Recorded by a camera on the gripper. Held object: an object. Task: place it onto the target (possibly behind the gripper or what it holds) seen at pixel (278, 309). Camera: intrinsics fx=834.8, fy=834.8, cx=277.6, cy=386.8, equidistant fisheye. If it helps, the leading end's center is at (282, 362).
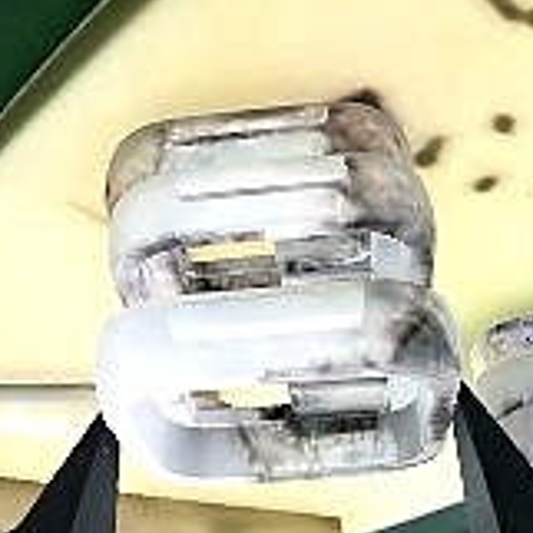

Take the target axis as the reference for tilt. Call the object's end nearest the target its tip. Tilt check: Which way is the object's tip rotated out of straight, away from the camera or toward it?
The tip is rotated 4° toward the camera.

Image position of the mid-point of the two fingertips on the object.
(285, 401)

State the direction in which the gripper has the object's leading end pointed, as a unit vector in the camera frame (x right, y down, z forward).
[-0.04, -0.90, 0.42]

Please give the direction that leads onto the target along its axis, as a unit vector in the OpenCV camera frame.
[-0.04, -0.87, 0.49]

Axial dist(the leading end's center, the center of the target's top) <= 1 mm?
no

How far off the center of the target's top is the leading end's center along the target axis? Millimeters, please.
10.2 mm

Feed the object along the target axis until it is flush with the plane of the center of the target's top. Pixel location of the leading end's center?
(279, 306)
